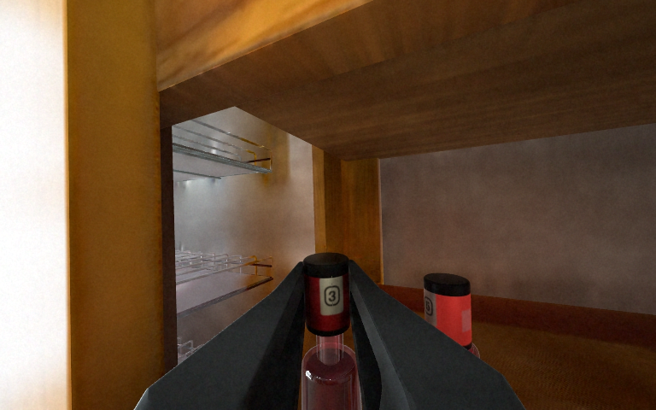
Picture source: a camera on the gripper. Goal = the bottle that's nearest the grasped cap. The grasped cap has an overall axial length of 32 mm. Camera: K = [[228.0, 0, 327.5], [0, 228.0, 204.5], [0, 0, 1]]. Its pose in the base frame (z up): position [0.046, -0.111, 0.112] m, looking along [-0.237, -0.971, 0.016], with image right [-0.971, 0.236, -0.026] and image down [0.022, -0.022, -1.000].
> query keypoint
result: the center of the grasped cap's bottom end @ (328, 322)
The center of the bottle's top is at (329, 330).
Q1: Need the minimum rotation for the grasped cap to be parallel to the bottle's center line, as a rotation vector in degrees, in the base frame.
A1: [5, -1, 0]
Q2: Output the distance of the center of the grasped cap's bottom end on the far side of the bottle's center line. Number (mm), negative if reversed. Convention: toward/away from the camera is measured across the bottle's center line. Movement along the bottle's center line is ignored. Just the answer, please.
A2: 0.2
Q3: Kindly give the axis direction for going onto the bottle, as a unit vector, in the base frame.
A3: [0.00, 0.00, -1.00]
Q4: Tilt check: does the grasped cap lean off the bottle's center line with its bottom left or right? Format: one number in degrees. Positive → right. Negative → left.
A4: 0
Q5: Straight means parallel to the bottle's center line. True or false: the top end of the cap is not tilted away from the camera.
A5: True
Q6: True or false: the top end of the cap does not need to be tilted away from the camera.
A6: False
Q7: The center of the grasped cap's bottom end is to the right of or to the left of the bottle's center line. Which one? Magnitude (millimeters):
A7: 0.6 mm left
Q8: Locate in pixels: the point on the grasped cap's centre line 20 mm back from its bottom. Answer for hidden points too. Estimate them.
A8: (326, 282)
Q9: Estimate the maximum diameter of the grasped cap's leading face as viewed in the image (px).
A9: 45
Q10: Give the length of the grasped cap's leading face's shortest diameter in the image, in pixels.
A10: 26
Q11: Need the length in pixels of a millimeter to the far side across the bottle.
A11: 1.1
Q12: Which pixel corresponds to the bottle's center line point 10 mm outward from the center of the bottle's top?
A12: (329, 309)
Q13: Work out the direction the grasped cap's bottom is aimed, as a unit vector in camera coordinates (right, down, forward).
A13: [0.03, 1.00, 0.07]
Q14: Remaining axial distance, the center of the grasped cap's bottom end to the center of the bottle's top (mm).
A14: 3.9 mm
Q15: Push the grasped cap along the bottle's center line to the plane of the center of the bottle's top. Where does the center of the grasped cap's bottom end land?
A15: (328, 330)
